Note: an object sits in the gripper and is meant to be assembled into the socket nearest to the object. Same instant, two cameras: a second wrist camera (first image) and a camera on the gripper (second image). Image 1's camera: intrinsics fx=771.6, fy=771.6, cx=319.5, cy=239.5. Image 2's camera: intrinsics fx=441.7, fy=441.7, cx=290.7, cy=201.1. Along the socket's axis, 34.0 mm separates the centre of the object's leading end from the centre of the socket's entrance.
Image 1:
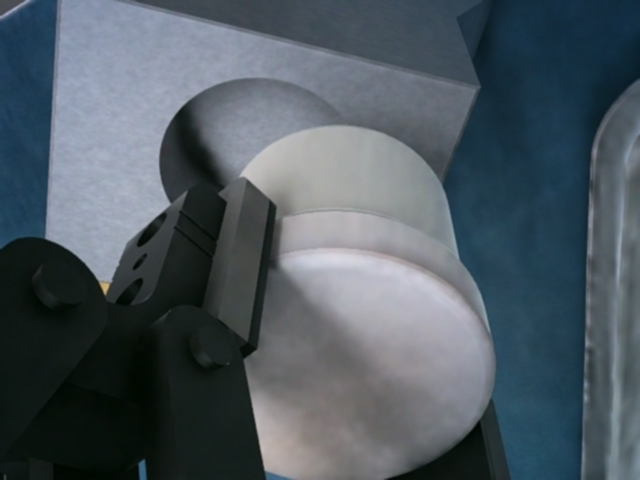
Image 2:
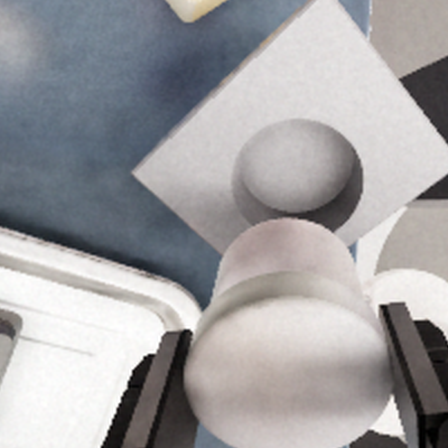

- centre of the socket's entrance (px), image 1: (261, 173)
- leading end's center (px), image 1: (337, 219)
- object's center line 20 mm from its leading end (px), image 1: (336, 275)
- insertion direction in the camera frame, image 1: [0.02, -0.57, 0.82]
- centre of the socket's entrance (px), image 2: (297, 184)
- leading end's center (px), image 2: (287, 276)
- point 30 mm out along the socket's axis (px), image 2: (300, 217)
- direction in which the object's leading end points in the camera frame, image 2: [-0.02, -0.40, 0.91]
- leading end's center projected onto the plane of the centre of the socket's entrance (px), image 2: (286, 231)
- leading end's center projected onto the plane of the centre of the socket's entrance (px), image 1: (338, 145)
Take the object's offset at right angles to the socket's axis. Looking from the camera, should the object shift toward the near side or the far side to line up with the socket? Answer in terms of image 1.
Far side
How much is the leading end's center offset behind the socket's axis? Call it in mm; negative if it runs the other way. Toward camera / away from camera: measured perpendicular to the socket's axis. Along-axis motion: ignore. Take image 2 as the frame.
20.9
